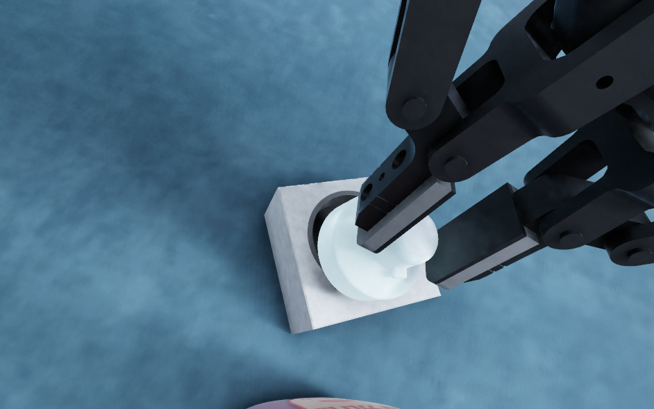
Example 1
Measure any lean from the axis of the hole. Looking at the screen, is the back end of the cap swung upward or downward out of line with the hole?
downward

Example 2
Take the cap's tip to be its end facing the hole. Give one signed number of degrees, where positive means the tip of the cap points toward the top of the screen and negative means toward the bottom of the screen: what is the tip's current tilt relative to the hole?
6

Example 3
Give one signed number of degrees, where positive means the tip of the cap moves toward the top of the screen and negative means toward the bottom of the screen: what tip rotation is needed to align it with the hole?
-6

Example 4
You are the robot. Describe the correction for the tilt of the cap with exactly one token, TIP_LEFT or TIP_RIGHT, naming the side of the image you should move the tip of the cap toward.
TIP_RIGHT

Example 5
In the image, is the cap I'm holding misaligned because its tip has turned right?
No

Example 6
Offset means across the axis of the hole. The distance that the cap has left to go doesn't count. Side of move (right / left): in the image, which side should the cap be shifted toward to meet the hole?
Right

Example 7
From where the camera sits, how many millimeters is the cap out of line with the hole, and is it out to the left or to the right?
4.8 mm, to the left

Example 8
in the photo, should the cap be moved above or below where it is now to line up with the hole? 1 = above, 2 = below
1
